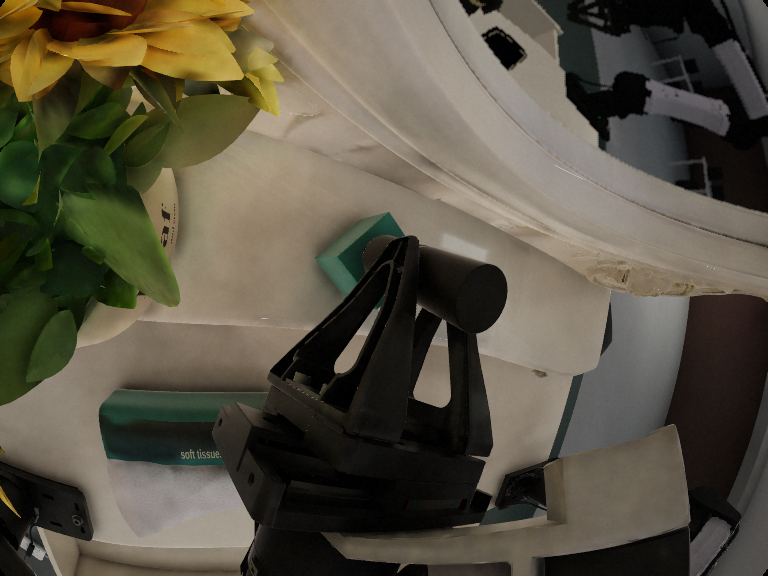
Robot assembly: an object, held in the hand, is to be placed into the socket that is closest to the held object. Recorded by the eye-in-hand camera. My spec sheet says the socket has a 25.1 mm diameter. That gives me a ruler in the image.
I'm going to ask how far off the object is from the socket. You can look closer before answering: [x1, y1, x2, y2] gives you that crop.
[260, 120, 520, 380]
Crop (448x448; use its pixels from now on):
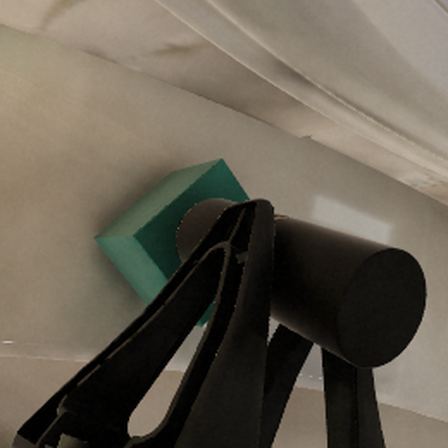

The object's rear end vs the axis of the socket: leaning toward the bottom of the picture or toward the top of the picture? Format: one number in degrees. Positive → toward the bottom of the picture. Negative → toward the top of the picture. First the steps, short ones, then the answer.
Leading end at x=212, y=238
50 mm back along its center line: x=312, y=279
If it were straight, that would be at x=320, y=236
The difference has a component of 43.1 px toward the bottom of the picture
At about 4.43 px/mm, that's 43.1 / 4.43 = 9.7 mm
Its rear end leans asin(9.7 / 50) = 11° that way, so its leading end points toward the top of the picture
=> 11

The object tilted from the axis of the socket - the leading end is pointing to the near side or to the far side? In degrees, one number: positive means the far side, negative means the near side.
2

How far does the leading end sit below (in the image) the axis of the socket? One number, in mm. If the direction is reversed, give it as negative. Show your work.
Leading end at x=212, y=238, socket at x=210, y=241
Gap along the axis ≈ 11.6 mm
Pushed straight in, it lands at x=195, y=238
Its miss has a component of 3.1 px toward the top of the picture
Scale that way ≈ 3.12 px/mm
Offset = 3.1 / 3.12 = 1.0 mm
=> -1.0

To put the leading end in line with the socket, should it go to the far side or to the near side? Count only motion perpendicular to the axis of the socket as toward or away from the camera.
Far side

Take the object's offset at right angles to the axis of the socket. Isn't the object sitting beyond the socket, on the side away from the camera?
No

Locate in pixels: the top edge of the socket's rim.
x=209, y=202

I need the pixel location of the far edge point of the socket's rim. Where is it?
x=243, y=240

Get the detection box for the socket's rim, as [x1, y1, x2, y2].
[175, 202, 243, 280]

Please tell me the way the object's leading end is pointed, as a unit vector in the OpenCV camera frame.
[-0.45, -0.26, 0.85]

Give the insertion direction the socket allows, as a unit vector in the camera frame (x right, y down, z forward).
[-0.49, -0.07, 0.87]
